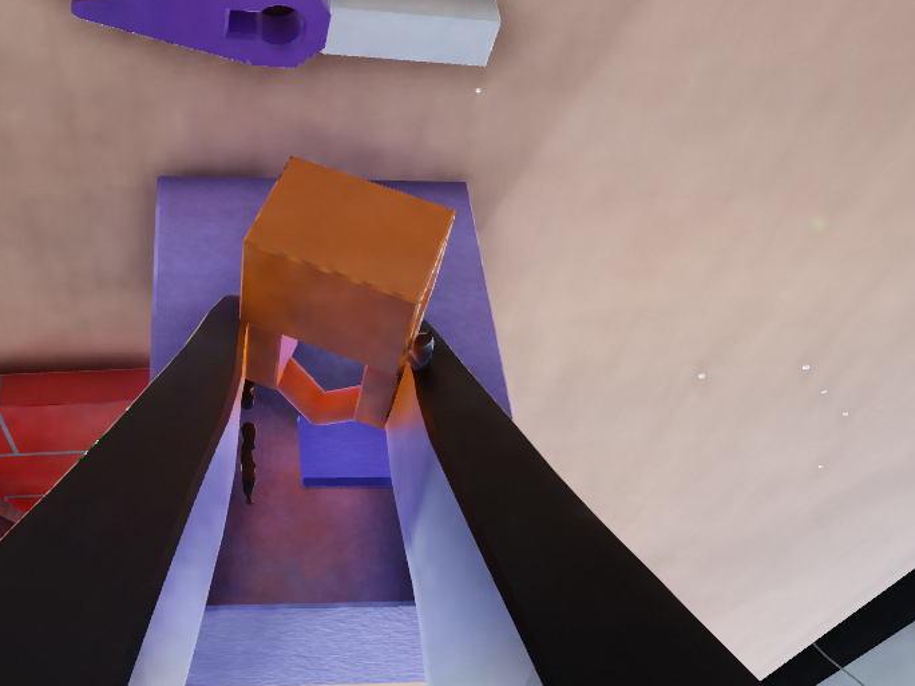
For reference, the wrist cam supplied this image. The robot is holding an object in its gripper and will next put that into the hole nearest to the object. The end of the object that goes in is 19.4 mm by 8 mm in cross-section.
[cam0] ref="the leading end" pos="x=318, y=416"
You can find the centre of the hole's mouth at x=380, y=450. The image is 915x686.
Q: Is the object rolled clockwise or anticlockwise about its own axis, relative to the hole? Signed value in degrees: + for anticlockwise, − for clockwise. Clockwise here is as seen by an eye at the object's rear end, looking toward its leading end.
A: -24
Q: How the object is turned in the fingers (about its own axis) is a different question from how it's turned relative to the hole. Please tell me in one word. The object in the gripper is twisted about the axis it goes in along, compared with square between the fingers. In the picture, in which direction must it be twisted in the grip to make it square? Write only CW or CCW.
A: CCW
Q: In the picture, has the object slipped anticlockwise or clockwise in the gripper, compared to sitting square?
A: clockwise
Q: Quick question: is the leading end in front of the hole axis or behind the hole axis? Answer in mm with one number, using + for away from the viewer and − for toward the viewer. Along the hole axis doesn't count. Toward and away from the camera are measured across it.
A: 0.4
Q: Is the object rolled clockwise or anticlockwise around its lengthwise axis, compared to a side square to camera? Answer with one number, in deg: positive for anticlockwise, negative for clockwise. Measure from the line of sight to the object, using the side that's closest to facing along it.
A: -12
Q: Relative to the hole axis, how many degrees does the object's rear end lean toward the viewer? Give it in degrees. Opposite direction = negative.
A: 0
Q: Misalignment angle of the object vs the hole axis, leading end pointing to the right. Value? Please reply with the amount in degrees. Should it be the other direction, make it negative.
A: 0
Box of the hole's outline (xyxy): [297, 415, 465, 487]
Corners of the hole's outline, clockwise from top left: x=297, y=415, x=453, y=415, x=465, y=485, x=301, y=487
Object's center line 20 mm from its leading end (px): x=333, y=332
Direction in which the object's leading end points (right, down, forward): [-0.08, 0.58, 0.81]
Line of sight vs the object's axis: 31°
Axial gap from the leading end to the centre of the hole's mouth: 4.3 mm
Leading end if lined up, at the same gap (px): x=384, y=435
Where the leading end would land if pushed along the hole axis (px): x=315, y=431
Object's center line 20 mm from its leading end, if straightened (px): x=334, y=332
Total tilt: 0°
